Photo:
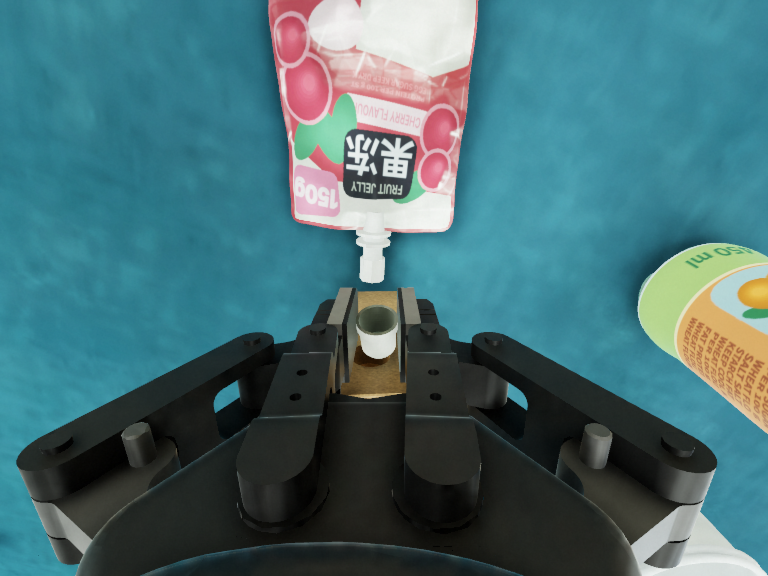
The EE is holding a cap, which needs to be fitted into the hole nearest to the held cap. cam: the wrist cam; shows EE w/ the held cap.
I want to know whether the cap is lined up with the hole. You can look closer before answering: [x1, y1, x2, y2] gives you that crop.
[330, 290, 430, 390]
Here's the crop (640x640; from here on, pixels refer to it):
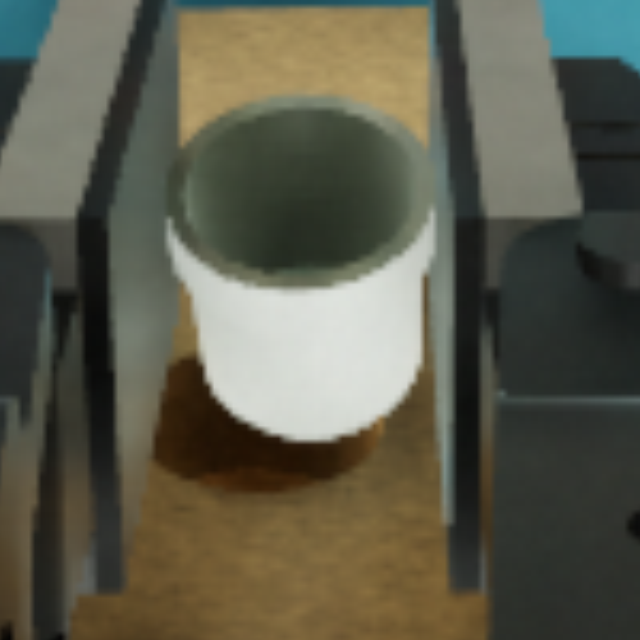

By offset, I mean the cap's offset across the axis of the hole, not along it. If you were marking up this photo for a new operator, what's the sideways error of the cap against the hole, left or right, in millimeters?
Right, 4 mm

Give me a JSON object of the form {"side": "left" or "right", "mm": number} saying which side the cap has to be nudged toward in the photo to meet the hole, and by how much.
{"side": "left", "mm": 4}

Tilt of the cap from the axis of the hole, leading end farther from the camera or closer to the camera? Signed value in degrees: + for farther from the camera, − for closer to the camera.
17
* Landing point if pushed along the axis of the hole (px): [313, 392]

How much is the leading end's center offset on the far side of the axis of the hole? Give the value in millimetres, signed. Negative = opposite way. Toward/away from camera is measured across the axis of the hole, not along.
3
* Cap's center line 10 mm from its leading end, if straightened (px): [317, 234]
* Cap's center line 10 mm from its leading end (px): [306, 264]
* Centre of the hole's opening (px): [257, 415]
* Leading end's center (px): [313, 367]
